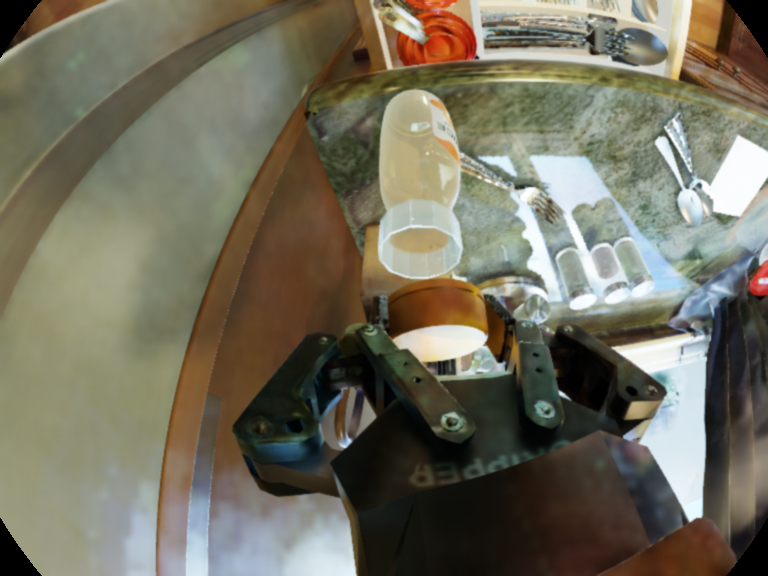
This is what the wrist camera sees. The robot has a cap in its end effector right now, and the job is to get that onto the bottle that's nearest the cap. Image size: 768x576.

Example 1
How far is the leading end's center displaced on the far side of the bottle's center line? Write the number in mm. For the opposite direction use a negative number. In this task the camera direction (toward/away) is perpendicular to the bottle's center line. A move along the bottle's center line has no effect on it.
10.2
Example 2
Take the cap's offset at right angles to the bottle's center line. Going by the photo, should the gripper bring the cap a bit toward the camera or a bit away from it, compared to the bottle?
A bit toward the camera, 10.2 mm.
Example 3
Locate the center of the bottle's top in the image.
[420, 254]
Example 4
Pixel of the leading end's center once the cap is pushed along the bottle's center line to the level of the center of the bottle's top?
[431, 265]
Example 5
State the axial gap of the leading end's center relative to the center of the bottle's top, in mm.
26.7 mm
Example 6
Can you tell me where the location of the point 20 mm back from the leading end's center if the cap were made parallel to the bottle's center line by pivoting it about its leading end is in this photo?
[435, 339]
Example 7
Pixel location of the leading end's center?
[434, 305]
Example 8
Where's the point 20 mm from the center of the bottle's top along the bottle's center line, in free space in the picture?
[421, 284]
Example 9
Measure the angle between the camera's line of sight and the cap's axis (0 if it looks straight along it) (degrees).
60.8°
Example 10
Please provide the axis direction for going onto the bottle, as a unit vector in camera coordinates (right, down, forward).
[0.04, -0.84, 0.54]
